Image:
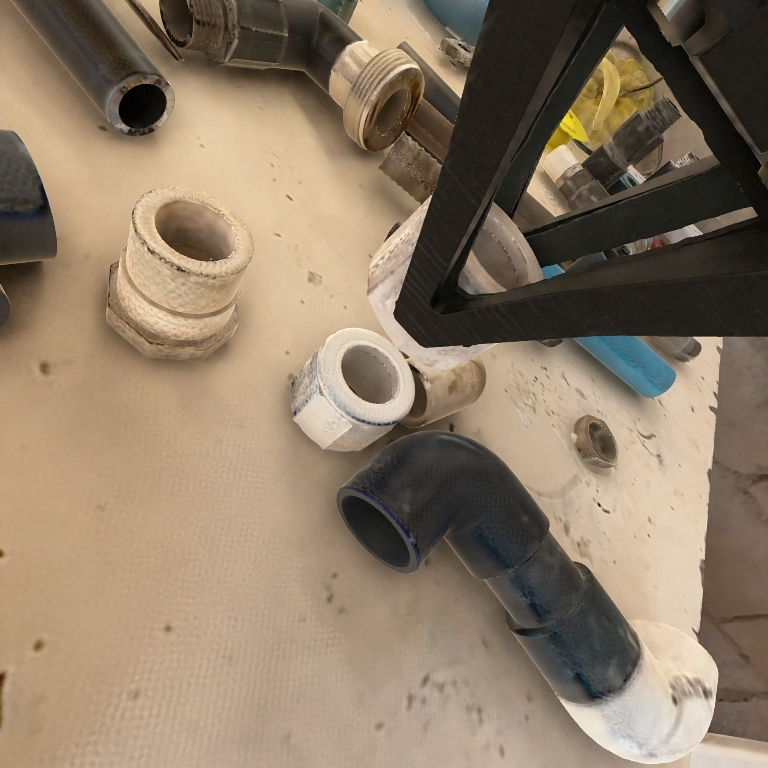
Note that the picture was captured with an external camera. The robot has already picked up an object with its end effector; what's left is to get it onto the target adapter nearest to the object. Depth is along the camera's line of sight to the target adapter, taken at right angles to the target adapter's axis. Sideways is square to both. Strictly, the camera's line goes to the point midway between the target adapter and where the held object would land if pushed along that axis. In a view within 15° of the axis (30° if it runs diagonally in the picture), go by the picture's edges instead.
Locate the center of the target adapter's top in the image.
(370, 373)

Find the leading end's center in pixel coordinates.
(422, 308)

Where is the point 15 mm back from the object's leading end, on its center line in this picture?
(461, 278)

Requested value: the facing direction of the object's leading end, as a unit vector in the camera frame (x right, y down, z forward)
[-0.60, 0.38, 0.70]

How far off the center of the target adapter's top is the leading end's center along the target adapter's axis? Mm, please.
36 mm

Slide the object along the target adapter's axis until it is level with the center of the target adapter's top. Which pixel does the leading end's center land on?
(359, 368)

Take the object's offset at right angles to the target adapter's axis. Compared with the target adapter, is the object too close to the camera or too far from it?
Too close

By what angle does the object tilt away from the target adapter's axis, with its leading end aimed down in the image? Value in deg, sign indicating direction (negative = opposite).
-6

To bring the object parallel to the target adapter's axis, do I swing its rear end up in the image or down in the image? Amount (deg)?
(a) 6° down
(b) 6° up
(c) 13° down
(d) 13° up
b

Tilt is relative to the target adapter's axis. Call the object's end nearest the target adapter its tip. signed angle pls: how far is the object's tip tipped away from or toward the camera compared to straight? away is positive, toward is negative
-2°

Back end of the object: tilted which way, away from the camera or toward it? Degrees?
Away from the camera, 2°
